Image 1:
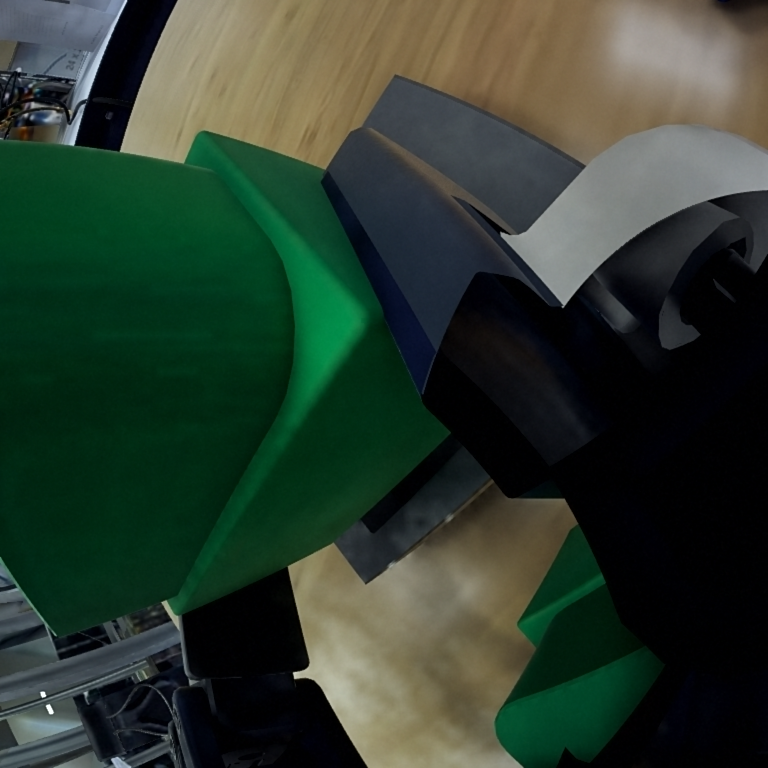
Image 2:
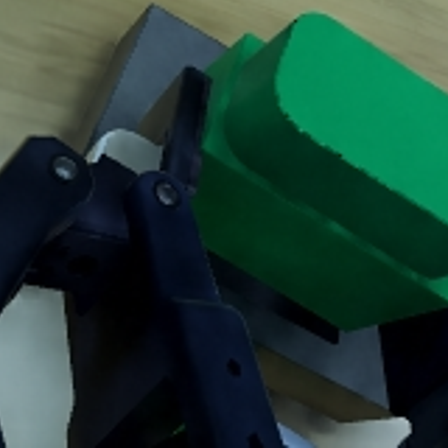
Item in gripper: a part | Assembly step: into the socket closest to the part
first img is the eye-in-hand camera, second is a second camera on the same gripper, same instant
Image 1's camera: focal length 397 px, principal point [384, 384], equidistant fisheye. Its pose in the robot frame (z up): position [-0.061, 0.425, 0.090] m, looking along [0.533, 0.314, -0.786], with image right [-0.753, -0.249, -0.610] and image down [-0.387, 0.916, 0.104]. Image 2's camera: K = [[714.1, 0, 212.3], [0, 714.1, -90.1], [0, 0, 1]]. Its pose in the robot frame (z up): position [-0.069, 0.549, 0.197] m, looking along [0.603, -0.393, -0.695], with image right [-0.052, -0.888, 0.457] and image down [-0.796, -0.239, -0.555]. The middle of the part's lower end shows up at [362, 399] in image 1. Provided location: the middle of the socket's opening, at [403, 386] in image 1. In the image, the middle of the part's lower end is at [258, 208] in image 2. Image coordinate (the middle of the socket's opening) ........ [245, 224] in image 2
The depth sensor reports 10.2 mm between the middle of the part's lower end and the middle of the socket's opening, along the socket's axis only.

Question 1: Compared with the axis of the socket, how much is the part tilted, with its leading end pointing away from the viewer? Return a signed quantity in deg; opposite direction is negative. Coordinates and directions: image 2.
-0.3

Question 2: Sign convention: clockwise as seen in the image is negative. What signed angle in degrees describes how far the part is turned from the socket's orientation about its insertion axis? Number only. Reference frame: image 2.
-2.9

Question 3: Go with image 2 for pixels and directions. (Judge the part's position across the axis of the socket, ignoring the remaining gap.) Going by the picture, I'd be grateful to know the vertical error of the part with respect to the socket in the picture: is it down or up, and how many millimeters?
Up, 2.0 mm

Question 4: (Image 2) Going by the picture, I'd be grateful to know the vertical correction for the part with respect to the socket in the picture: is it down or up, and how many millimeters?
Down, 2.0 mm

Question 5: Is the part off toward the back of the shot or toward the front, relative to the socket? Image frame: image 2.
Toward the front

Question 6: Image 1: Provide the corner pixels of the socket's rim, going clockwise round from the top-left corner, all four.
[438, 202], [579, 313], [372, 535], [295, 430]

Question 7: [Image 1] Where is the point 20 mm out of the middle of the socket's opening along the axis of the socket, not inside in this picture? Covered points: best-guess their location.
[331, 400]

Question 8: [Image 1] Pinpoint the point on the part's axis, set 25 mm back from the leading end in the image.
[243, 422]

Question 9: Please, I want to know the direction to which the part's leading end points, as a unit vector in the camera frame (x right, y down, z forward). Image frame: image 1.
[0.61, -0.10, 0.79]

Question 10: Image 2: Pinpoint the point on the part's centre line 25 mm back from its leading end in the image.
[314, 179]

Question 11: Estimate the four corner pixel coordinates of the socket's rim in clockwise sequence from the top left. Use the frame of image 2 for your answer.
[160, 112], [355, 220], [337, 346], [114, 230]

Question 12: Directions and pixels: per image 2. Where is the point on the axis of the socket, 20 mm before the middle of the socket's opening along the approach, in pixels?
[286, 204]

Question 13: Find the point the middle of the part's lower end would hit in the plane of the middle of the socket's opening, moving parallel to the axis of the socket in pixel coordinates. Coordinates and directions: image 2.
[239, 218]

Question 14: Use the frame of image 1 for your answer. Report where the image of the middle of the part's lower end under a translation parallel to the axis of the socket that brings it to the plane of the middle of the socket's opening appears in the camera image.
[395, 392]

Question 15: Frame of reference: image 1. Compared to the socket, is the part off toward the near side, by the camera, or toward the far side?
Toward the far side, 2.1 mm.

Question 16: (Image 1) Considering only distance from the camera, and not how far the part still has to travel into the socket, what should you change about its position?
Move it closer to the camera
